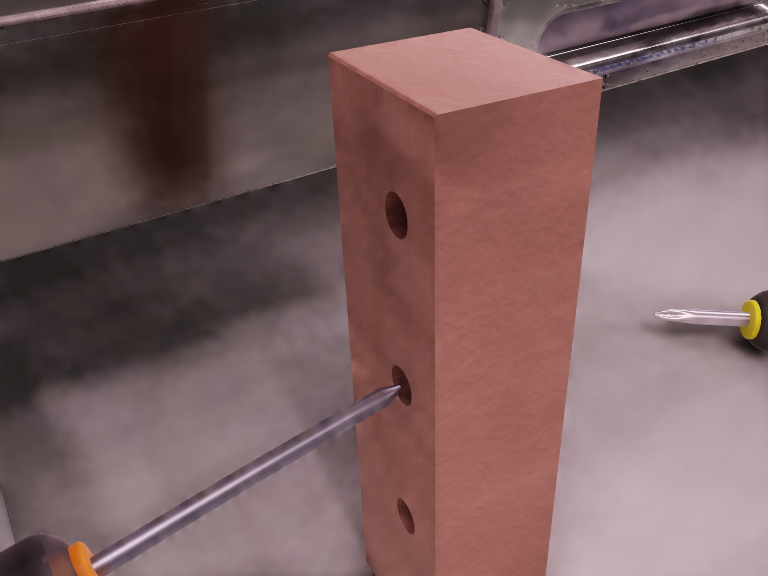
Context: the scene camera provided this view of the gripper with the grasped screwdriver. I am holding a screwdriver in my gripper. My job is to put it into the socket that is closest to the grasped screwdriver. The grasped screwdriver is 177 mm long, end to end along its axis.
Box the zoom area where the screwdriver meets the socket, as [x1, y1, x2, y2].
[300, 310, 470, 480]
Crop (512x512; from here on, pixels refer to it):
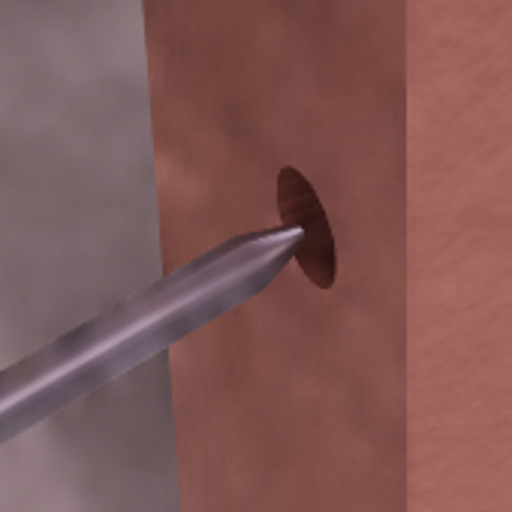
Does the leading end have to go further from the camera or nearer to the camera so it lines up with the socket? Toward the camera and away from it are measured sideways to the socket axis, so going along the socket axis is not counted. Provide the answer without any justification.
further
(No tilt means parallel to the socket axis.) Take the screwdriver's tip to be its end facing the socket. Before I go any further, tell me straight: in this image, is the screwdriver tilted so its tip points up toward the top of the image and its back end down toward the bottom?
Yes
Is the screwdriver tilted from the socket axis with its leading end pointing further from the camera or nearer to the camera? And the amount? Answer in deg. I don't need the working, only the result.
nearer, 5 degrees
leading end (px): (300, 232)
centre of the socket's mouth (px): (305, 227)
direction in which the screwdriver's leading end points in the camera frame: [0.83, -0.46, 0.31]
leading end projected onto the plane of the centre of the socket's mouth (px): (328, 222)
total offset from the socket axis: 4.7 mm
